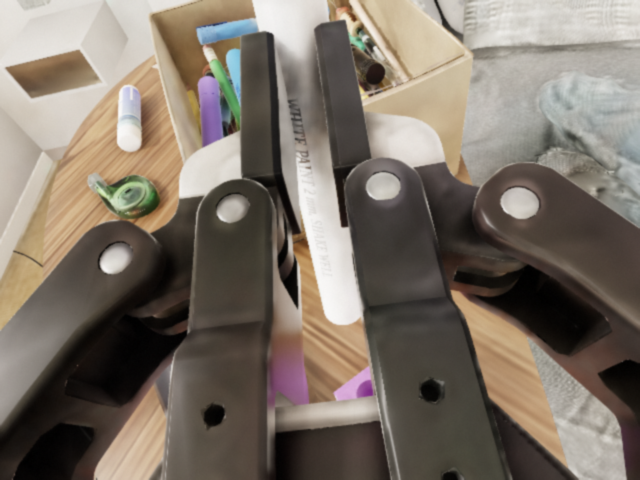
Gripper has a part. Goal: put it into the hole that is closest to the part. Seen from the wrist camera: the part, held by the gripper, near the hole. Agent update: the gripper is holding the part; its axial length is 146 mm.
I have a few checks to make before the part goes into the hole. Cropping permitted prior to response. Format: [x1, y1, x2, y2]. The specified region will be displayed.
[230, 190, 490, 450]
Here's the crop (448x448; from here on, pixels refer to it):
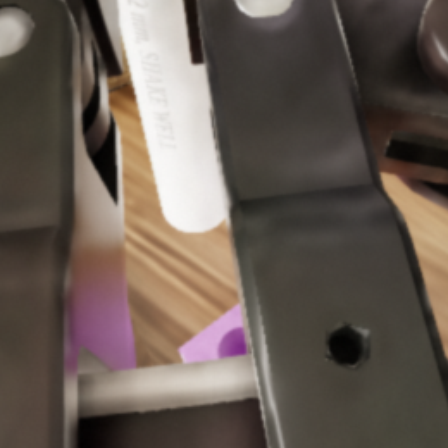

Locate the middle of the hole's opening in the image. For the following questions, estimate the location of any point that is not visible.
[243, 353]

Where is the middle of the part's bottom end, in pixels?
[196, 207]

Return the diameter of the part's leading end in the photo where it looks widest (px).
68

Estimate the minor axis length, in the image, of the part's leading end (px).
52

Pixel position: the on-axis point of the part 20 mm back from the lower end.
[184, 137]

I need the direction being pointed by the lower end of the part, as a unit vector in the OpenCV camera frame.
[0.15, 0.75, 0.64]

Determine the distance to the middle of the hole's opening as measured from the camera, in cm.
23.2 cm

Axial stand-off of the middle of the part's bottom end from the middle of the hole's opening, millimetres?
85 mm

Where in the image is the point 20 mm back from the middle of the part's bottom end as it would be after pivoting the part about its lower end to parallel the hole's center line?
[183, 156]

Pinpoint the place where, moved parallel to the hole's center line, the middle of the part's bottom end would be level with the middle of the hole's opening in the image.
[230, 344]

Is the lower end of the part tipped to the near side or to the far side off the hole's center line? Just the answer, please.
Near side

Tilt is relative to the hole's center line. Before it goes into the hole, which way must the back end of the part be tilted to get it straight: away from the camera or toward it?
The back end must be tilted 12.4° toward the camera.

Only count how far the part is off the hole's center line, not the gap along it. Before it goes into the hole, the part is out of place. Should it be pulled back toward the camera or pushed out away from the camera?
Pulled back

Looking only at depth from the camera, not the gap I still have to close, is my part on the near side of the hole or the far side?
It's on the far side.
